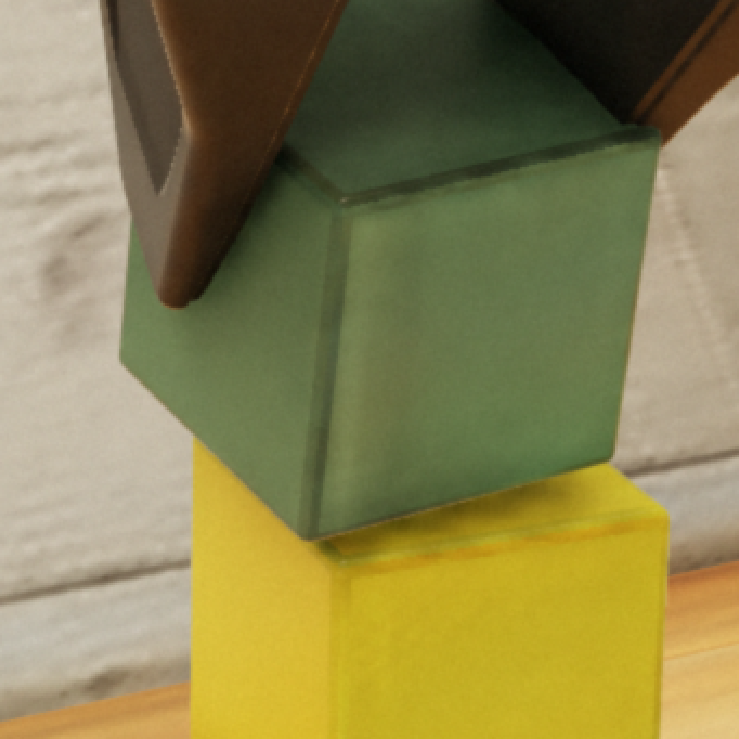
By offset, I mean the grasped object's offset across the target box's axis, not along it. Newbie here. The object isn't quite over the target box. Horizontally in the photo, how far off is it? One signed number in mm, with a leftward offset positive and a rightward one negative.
+5.3 mm
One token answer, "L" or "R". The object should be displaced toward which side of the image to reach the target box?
R
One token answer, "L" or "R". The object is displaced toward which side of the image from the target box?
L
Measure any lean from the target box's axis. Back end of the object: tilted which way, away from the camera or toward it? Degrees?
Toward the camera, 9°
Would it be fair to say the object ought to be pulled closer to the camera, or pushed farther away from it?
pushed
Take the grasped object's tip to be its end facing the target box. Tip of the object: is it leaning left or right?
Left.
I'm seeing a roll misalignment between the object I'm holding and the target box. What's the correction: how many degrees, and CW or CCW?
9° CW
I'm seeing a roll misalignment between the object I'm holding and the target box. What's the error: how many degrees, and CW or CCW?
9° CCW
